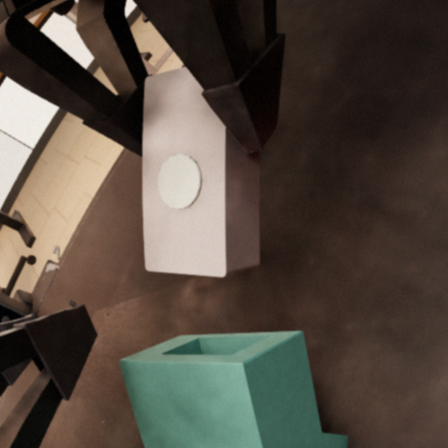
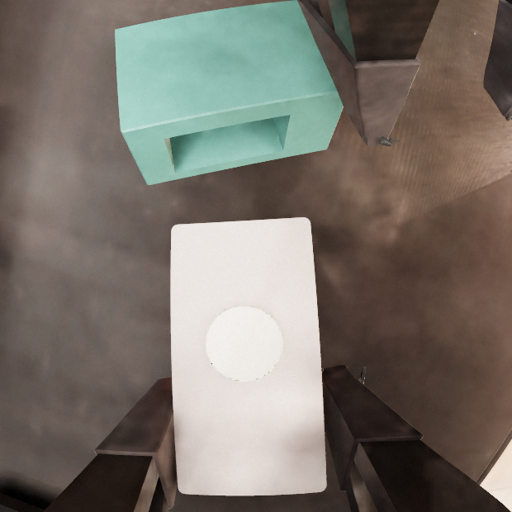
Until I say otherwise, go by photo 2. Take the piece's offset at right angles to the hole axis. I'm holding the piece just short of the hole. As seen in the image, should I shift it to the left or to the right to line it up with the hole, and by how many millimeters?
To the right, 2 mm

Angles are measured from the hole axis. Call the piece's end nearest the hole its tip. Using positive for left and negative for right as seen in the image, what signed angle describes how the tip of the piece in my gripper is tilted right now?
-11°

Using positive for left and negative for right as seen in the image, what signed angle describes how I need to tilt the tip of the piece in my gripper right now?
11°
